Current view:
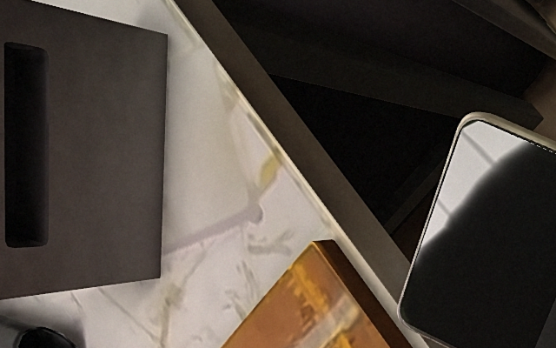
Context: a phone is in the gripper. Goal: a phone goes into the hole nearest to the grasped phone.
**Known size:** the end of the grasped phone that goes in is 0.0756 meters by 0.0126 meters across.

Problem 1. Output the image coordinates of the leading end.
(431,217)
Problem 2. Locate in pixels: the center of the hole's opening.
(27,148)
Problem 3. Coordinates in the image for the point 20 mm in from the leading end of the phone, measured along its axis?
(486,242)
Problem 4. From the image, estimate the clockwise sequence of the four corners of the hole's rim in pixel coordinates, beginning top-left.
(3,40), (49,49), (48,245), (5,249)
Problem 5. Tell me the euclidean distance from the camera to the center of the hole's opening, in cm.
30.6 cm
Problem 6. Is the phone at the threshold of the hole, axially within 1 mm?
no
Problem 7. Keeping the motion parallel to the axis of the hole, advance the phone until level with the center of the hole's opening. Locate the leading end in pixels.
(100,158)
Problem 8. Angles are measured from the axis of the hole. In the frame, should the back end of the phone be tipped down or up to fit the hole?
up
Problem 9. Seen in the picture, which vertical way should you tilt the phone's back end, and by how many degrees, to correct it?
Up, 14°
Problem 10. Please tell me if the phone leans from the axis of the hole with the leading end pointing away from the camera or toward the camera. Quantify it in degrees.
13° toward
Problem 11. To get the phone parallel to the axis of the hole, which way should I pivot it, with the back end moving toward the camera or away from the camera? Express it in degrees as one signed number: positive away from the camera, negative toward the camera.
-13
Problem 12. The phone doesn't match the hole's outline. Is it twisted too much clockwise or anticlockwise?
anticlockwise
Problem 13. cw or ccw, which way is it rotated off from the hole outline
ccw
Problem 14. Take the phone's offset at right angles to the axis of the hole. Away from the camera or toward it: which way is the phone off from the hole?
away
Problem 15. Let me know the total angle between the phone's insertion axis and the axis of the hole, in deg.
19
